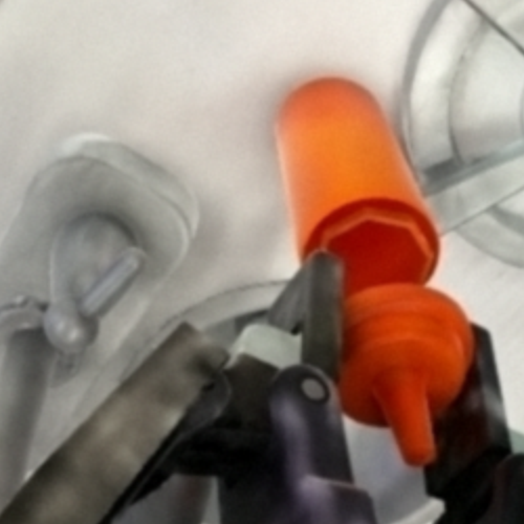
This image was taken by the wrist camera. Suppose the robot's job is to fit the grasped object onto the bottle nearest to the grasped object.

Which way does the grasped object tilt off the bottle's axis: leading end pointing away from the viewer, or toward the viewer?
Toward
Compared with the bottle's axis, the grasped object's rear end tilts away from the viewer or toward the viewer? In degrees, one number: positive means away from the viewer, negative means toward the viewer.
+4
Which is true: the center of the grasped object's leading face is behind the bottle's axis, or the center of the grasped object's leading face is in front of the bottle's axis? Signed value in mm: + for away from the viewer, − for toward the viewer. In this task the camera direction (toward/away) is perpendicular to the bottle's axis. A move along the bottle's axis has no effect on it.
+1
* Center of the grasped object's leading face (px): (390, 345)
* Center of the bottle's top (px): (374, 266)
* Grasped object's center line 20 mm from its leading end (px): (402, 414)
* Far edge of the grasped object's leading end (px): (400, 399)
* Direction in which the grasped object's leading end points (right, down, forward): [-0.11, -0.66, 0.74]
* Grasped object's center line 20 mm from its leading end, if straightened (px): (401, 409)
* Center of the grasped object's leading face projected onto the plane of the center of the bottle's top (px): (376, 267)
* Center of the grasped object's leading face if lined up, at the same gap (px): (387, 343)
